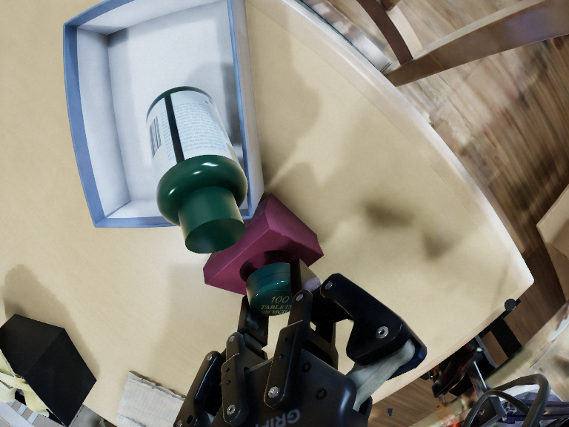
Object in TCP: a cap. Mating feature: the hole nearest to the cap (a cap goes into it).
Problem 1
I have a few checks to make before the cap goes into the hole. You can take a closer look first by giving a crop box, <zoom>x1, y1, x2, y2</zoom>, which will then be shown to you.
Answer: <zoom>210, 200, 340, 330</zoom>
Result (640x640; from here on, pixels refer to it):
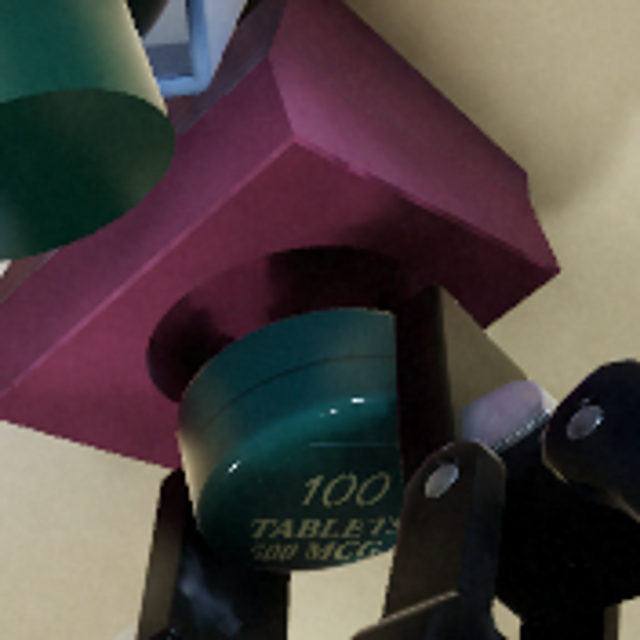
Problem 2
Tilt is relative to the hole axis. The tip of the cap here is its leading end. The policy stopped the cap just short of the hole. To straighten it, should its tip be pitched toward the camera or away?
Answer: Its tip should be pitched toward the camera.
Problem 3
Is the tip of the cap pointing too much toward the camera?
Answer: No
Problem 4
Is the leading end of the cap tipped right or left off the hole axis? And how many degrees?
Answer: Left, 1°
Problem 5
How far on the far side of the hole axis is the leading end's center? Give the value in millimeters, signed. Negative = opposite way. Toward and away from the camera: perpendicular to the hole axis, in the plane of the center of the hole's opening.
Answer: -0.3
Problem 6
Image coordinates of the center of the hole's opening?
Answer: (287, 338)
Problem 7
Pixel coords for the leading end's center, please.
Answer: (310, 398)
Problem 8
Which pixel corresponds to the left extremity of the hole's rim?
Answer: (150, 377)
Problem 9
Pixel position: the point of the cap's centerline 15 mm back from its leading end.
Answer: (338, 483)
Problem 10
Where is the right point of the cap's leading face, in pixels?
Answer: (441, 356)
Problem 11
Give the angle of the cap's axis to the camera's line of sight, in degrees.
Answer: 54°
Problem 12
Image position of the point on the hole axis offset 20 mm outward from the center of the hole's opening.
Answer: (321, 452)
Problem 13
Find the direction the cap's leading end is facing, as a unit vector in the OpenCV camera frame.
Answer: [-0.28, -0.62, 0.74]
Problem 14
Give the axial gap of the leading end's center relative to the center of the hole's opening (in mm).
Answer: 11.2 mm
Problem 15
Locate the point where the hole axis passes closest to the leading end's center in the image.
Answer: (306, 400)
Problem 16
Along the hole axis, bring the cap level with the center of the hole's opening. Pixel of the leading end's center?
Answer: (291, 335)
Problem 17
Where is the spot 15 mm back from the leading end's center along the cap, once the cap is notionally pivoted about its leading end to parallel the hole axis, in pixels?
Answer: (338, 488)
